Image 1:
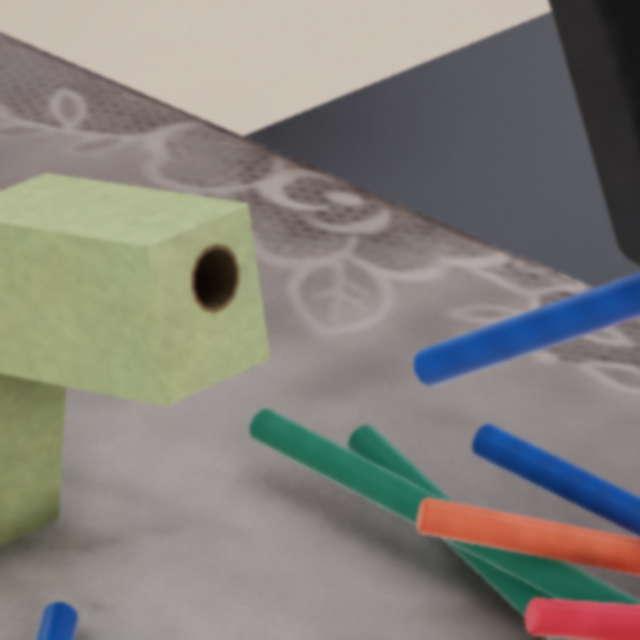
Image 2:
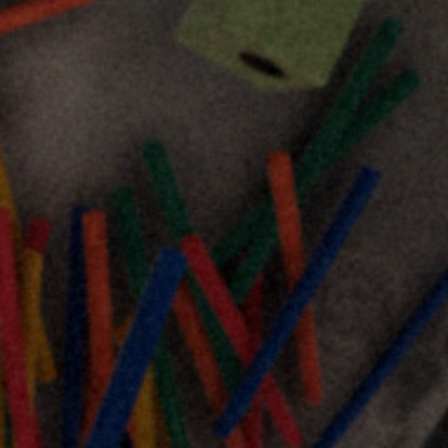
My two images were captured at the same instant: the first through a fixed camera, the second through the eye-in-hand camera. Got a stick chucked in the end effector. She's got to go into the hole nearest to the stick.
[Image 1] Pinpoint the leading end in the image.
[427, 367]

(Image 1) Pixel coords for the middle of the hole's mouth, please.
[215, 278]

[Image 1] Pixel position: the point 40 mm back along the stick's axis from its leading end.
[635, 296]

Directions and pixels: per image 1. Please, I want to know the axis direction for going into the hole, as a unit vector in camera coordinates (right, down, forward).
[-0.72, -0.12, 0.68]

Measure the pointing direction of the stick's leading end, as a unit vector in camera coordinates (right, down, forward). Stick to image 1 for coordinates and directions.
[-0.57, 0.22, 0.79]

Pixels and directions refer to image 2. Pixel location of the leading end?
[174, 253]

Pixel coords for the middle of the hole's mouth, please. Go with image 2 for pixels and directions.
[261, 65]

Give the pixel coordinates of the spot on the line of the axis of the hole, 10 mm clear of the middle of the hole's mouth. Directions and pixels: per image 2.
[234, 122]

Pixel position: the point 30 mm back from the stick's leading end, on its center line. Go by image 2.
[109, 426]

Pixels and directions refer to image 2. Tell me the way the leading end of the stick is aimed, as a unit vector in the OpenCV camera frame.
[0.32, -0.89, 0.31]

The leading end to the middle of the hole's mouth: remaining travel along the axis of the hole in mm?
31 mm

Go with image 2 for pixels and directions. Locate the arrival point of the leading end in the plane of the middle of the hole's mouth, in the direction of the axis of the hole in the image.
[256, 79]

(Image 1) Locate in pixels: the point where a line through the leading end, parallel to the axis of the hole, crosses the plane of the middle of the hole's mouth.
[244, 335]

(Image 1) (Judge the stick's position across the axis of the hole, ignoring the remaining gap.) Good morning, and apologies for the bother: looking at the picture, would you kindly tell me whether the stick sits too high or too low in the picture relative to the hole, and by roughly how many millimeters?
Too low, by 6 mm

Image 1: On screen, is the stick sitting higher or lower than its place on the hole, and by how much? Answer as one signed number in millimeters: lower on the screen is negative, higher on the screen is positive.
-6 mm

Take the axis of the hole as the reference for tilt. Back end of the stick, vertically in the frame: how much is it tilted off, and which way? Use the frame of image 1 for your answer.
18°, up

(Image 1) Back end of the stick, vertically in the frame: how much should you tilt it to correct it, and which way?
18°, down

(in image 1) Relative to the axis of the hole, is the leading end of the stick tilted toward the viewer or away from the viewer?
Away

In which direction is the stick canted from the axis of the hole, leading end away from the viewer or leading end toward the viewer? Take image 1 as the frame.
Away

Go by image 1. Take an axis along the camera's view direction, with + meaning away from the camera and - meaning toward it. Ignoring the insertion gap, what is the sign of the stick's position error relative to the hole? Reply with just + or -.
+

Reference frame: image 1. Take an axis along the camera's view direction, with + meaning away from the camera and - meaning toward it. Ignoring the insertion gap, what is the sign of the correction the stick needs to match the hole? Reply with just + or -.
-
